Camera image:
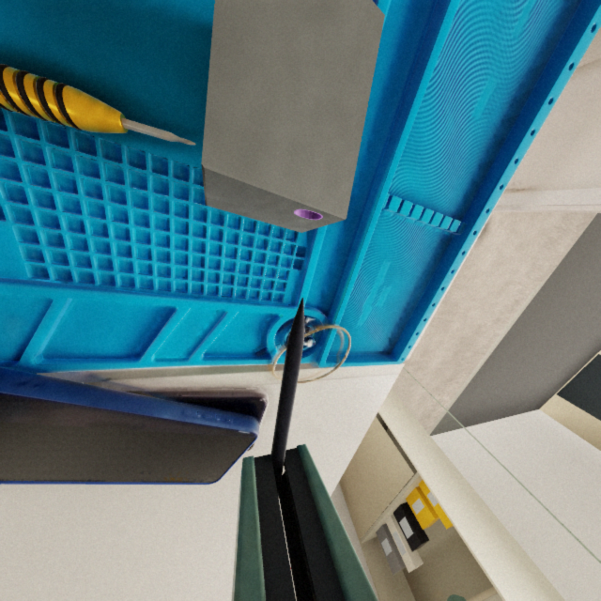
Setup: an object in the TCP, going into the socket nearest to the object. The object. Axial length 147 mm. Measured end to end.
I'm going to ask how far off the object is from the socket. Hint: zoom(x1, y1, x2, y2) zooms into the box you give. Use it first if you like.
zoom(170, 120, 420, 370)
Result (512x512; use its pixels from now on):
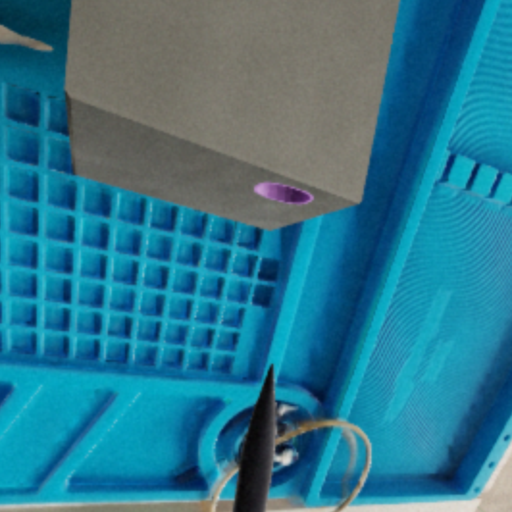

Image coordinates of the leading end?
(272, 363)

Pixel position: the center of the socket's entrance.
(283, 194)

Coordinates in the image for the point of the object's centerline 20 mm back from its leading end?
(256, 466)

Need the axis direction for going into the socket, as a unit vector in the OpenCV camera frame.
[0.16, -0.98, -0.14]

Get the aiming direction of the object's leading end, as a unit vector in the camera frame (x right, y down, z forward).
[0.15, -0.97, -0.21]

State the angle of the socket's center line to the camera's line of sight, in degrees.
73°

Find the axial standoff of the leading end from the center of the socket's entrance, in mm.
28.1 mm

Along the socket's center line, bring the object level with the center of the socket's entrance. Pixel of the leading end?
(299, 200)

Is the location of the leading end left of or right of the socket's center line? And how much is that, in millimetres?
Right, 2.8 mm

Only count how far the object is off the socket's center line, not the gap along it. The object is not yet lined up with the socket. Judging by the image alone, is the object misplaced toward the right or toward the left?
Toward the right
